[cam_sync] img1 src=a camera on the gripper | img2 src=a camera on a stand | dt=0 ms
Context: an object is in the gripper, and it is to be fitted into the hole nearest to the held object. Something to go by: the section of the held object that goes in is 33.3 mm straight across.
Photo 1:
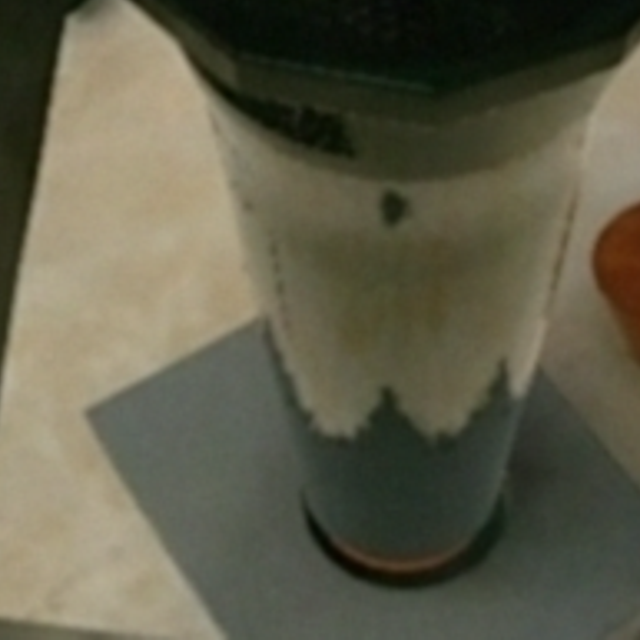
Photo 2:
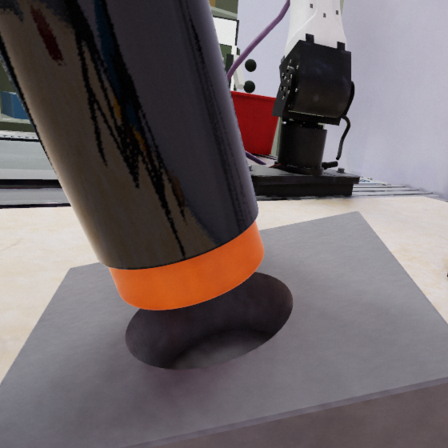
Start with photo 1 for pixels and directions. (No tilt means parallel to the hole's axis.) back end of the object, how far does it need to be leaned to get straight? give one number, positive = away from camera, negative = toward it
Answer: +3°

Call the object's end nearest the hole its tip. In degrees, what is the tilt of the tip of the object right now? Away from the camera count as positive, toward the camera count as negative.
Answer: +3°

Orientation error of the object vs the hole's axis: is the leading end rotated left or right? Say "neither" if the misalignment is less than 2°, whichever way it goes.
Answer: neither

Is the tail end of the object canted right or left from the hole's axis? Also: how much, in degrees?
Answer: Right, 1°

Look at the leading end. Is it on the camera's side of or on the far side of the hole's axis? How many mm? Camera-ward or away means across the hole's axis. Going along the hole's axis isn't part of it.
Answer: Camera's side, 1.6 mm

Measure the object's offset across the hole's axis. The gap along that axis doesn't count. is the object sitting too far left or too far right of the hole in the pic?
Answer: too far left

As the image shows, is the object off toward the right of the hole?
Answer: No
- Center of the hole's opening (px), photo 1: x=405, y=494
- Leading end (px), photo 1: x=401, y=487
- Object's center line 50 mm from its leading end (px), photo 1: x=401, y=411
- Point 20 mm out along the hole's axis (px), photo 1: x=404, y=462
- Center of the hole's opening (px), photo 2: x=209, y=312
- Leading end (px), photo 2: x=194, y=271
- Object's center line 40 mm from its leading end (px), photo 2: x=120, y=63
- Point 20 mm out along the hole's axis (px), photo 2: x=185, y=229
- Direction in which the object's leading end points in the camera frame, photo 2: [0.20, 0.83, 0.51]
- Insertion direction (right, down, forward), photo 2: [0.15, 0.84, 0.53]
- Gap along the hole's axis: 10.0 mm
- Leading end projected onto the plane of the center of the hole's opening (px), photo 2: x=205, y=309
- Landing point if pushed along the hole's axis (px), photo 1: x=402, y=502

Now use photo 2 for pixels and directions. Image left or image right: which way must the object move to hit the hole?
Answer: Image right

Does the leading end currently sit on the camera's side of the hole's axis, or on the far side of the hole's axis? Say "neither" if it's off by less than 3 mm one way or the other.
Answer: neither

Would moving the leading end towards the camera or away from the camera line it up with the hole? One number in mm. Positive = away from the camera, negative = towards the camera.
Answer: -1.6
